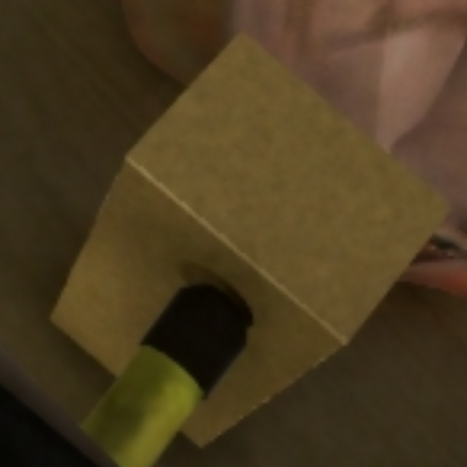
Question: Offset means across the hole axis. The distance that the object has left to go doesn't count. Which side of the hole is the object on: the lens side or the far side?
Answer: the lens side

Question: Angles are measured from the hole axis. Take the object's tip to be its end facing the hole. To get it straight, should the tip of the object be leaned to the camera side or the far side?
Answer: Lean it 5° to the far side.

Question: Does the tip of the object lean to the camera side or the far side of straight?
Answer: It leans to the camera side, by 5°.

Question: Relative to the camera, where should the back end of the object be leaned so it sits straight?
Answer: Toward the camera

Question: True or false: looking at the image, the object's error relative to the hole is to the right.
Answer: True
